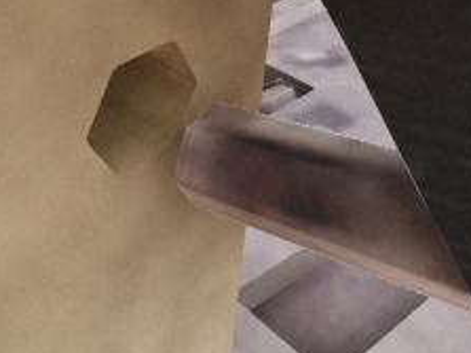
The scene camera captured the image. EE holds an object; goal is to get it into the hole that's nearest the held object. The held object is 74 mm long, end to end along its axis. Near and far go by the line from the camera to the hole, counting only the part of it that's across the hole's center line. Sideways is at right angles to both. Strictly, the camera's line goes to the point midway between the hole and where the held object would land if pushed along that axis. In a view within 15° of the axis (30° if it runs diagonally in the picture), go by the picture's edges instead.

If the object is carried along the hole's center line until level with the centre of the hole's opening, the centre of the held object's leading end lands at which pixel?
(175, 135)
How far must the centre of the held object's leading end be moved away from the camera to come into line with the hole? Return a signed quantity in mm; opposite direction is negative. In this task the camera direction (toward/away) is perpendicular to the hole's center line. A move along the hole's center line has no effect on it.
-7
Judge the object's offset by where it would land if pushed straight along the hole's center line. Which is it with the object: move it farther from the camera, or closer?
Move it closer to the camera, 7 mm.
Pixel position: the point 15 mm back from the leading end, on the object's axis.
(344, 198)
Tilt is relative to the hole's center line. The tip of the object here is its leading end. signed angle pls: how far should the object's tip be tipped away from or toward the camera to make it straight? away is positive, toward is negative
+4°
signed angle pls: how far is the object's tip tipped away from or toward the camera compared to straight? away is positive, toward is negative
-4°
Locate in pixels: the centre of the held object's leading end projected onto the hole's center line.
(168, 125)
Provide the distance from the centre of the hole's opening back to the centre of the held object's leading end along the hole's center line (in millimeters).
3
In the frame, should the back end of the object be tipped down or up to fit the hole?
down
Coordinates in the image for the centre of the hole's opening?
(144, 109)
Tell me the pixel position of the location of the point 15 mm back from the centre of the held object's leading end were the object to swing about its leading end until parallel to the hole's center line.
(322, 234)
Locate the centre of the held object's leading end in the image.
(198, 151)
